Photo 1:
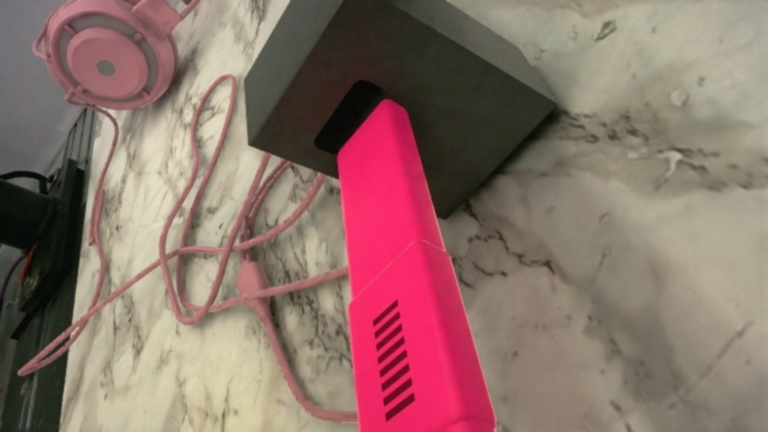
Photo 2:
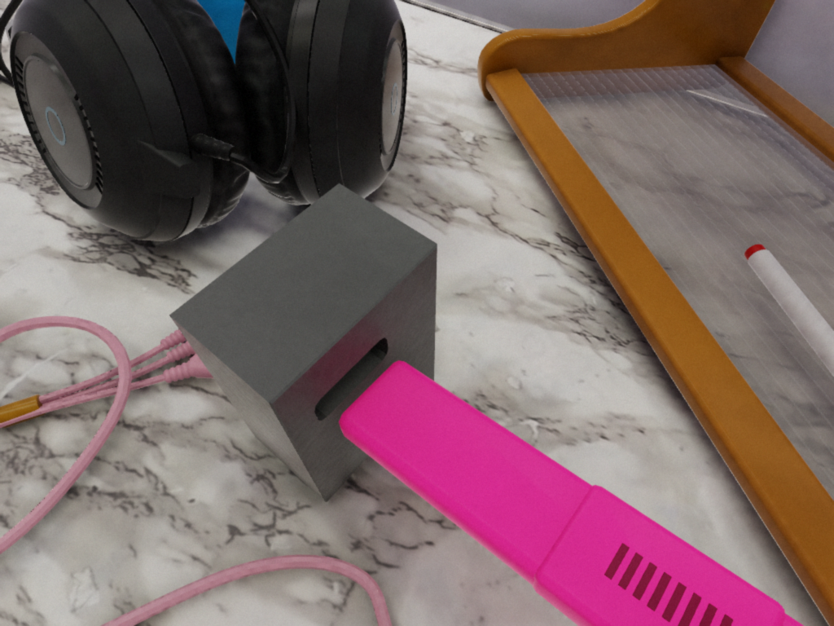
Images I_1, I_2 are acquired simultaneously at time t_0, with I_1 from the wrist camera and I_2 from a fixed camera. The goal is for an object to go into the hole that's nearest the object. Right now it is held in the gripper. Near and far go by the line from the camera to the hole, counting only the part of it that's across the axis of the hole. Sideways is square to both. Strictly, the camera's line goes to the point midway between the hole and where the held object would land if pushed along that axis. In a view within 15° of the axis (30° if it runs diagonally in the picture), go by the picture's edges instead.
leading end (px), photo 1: (370, 130)
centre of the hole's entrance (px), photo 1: (349, 119)
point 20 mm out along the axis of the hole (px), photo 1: (360, 162)
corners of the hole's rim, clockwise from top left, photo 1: (359, 76), (390, 91), (340, 157), (310, 145)
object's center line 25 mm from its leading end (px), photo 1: (380, 183)
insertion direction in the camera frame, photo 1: [-0.20, -0.70, 0.68]
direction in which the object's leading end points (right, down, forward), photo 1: [-0.12, -0.66, 0.74]
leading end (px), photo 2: (368, 393)
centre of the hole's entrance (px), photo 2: (353, 378)
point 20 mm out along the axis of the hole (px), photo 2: (411, 424)
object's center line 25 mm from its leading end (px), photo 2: (441, 446)
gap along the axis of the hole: 3.6 mm
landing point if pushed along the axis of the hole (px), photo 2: (359, 385)
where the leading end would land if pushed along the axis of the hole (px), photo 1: (368, 123)
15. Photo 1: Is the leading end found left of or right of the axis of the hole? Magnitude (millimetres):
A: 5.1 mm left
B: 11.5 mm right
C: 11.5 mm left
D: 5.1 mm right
D
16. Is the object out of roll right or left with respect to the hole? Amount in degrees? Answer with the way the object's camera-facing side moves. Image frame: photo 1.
right, 4°
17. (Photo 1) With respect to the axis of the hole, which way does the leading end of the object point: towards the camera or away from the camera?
away
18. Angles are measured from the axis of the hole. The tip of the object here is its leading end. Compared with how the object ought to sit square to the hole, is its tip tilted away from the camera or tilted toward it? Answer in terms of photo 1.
Away from the camera
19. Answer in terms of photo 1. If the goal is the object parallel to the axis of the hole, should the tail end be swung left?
no
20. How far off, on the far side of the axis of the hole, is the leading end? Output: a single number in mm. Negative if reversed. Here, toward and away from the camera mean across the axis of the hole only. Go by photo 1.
3.5
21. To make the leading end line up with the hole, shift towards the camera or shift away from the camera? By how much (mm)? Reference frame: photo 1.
towards, 3.5 mm
